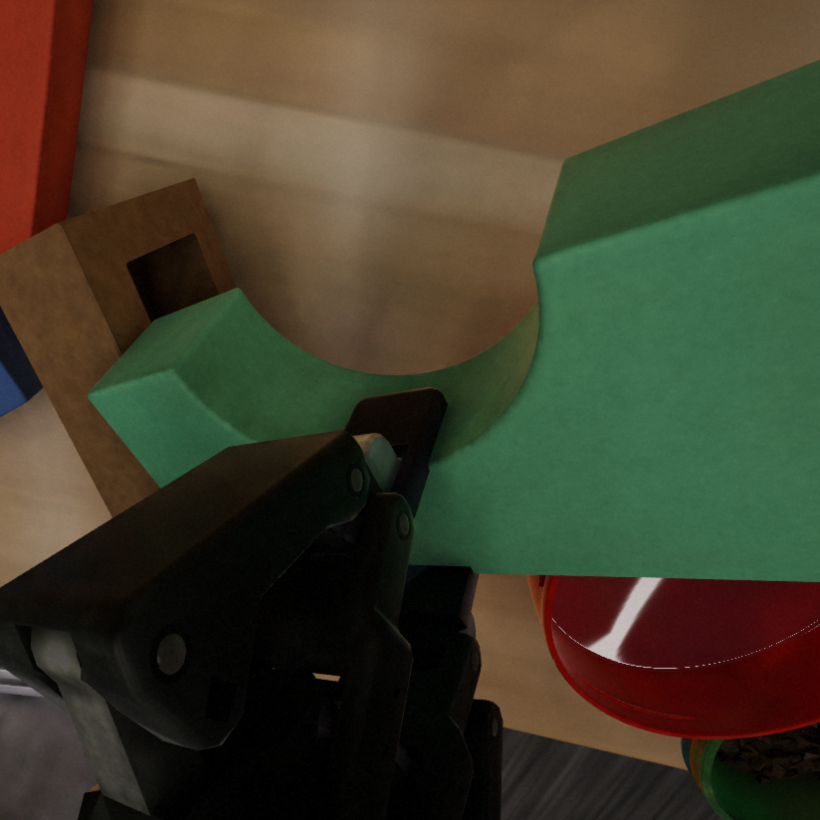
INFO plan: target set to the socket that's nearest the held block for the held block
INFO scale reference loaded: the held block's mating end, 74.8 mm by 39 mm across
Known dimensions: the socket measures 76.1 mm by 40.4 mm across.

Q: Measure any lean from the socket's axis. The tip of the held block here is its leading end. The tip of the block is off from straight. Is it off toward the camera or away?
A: away
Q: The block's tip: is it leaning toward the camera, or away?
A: away
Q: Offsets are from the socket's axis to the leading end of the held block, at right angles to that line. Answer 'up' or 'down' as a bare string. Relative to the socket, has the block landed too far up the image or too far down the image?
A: down
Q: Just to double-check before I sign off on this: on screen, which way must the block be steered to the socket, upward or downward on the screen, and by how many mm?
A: Upward, 30.1 mm
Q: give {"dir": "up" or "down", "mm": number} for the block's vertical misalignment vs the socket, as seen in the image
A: {"dir": "down", "mm": 30.1}
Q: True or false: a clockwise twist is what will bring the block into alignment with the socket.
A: True
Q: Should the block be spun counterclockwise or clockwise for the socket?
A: Clockwise
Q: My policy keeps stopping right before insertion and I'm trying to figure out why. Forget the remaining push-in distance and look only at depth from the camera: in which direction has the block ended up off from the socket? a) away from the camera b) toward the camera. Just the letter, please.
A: b
